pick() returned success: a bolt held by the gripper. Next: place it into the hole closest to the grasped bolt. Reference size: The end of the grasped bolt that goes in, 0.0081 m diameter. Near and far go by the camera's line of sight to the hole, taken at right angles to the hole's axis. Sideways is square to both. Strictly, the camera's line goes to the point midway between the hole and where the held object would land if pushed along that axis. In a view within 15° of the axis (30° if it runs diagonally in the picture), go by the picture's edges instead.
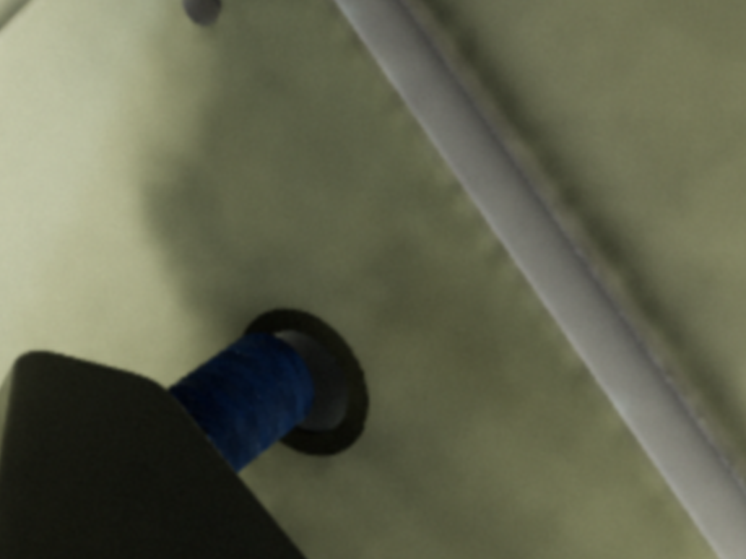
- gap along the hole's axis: 2 mm
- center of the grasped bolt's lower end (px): [271, 378]
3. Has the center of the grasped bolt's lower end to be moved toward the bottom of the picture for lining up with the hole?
yes
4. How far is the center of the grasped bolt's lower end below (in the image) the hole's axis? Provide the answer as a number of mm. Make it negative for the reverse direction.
-2
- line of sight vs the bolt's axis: 42°
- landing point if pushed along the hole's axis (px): [286, 367]
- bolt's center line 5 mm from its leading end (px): [236, 404]
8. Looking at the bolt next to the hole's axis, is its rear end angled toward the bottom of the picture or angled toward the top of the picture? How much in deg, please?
0°
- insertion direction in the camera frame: [0.52, -0.19, 0.83]
